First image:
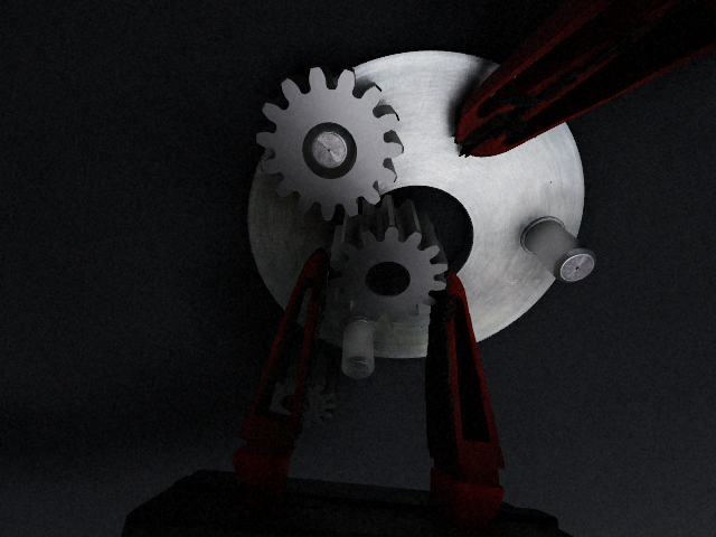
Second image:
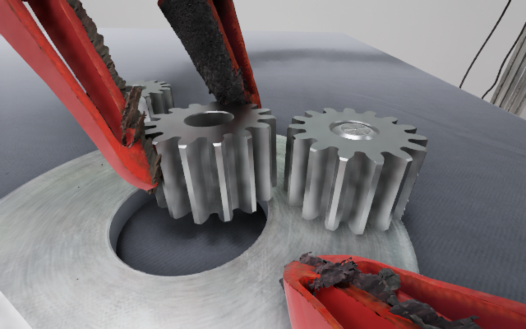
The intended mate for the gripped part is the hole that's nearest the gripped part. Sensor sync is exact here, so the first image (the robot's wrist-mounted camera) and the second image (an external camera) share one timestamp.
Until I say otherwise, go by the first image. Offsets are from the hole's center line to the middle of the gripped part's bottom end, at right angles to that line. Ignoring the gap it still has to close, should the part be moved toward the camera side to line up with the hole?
No
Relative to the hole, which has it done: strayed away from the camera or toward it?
toward
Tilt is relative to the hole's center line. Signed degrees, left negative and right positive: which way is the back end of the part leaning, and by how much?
-2°
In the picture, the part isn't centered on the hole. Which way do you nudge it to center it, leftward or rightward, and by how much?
Rightward, 10.8 mm
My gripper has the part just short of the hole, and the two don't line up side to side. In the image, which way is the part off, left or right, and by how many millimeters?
Left, 10.8 mm
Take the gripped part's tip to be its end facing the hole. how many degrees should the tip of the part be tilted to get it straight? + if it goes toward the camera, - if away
-3°
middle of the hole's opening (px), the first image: (411, 245)
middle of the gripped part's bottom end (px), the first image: (384, 242)
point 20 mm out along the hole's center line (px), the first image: (419, 270)
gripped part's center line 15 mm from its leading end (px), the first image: (386, 263)
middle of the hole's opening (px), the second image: (193, 208)
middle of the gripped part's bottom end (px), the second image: (218, 185)
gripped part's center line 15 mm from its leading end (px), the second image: (213, 147)
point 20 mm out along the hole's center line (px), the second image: (184, 156)
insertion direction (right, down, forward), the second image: [-0.01, 0.86, 0.52]
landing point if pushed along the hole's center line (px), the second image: (219, 191)
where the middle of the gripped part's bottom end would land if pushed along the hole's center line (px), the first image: (384, 239)
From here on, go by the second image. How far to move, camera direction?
7.4 mm toward the camera.
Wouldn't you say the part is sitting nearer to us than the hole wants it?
No
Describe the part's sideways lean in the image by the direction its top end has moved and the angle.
Left, 2°
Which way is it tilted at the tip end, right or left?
right
